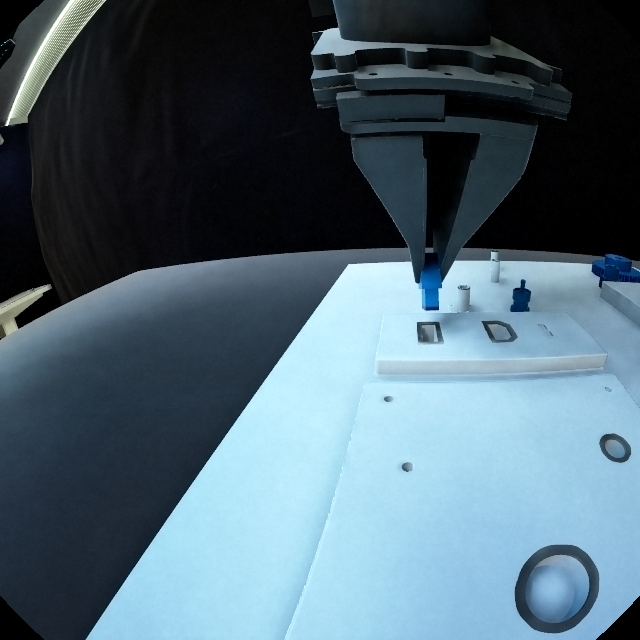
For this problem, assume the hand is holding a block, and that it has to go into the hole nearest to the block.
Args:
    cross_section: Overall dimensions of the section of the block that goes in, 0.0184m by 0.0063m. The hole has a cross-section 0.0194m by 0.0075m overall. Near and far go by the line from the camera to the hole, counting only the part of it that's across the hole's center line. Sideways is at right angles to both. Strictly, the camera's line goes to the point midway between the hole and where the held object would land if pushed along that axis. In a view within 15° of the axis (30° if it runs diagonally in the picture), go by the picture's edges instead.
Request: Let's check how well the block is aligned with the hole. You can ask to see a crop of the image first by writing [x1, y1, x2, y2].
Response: [360, 250, 500, 390]
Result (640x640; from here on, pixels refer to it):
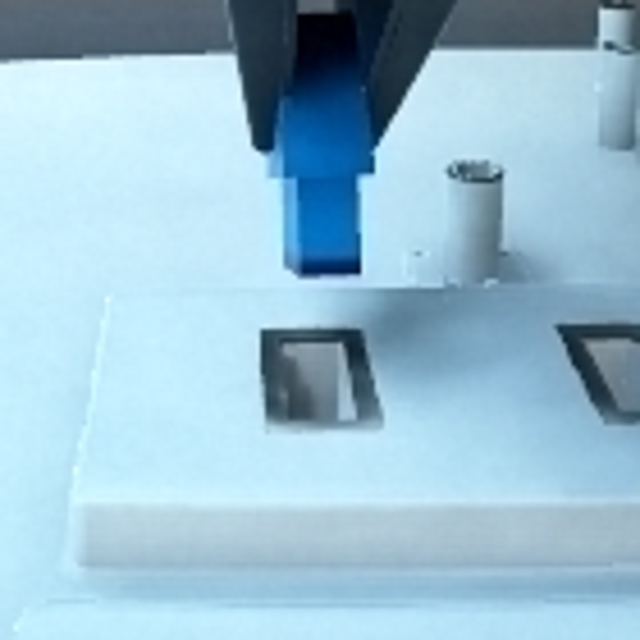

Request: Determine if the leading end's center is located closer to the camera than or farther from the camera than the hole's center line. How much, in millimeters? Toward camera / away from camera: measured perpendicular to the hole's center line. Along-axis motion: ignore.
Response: 2 mm farther

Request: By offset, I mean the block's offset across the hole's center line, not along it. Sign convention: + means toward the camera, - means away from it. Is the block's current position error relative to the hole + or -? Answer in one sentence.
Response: The error is -.

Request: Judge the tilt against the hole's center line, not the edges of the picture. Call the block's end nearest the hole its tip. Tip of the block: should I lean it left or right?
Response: Left.

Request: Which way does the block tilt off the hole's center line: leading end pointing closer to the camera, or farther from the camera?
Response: closer
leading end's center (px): (320, 271)
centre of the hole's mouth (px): (317, 375)
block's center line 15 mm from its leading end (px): (315, 128)
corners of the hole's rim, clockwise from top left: (279, 336), (343, 336), (359, 419), (286, 419)
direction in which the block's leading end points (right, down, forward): [0.05, 0.99, 0.09]
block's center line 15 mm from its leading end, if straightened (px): (320, 134)
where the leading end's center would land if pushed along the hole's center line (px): (317, 366)
